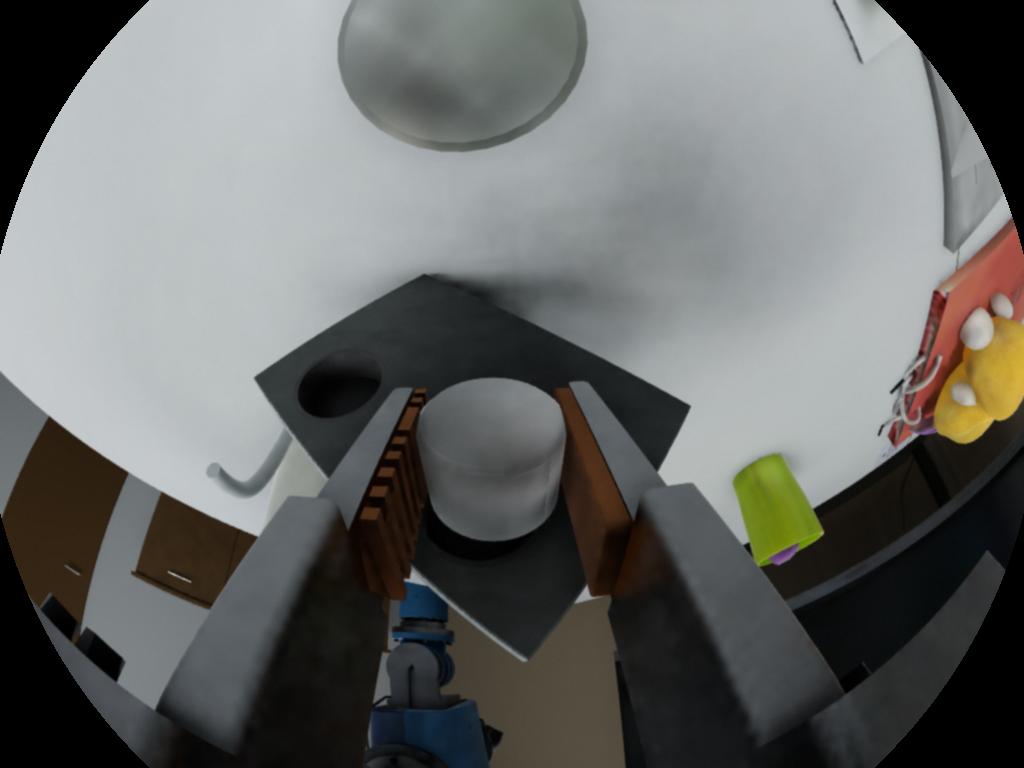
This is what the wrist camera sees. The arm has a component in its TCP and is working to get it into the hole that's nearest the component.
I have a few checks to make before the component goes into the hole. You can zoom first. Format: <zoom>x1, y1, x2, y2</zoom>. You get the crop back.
<zoom>390, 330, 690, 630</zoom>
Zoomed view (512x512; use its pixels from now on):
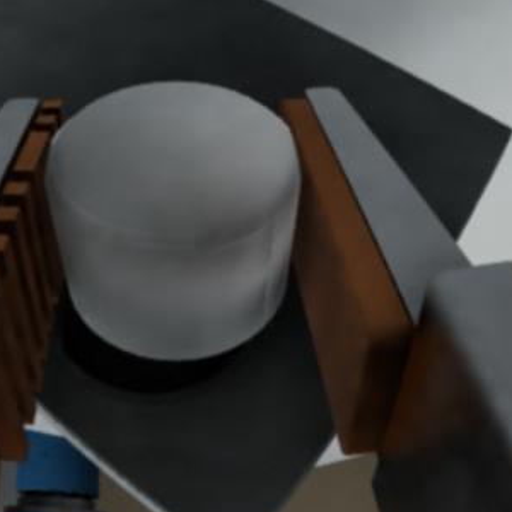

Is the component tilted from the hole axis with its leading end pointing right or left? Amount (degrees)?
0 degrees

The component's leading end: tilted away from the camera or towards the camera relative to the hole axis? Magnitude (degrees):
13 degrees towards

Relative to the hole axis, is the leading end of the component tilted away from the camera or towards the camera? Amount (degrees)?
13 degrees towards

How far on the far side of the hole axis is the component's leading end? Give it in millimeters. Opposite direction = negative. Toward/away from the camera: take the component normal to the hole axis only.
0.1
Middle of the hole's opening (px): (152, 292)
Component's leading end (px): (177, 268)
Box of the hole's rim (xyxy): [47, 205, 258, 392]
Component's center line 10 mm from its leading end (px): (174, 208)
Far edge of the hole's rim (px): (147, 204)
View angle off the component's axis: 40 degrees
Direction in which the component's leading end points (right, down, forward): [-0.01, 0.83, 0.55]
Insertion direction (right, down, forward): [-0.03, 0.69, 0.72]
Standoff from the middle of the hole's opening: 6.2 mm
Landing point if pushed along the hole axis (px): (177, 290)
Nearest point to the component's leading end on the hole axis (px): (149, 270)
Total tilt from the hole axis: 13 degrees
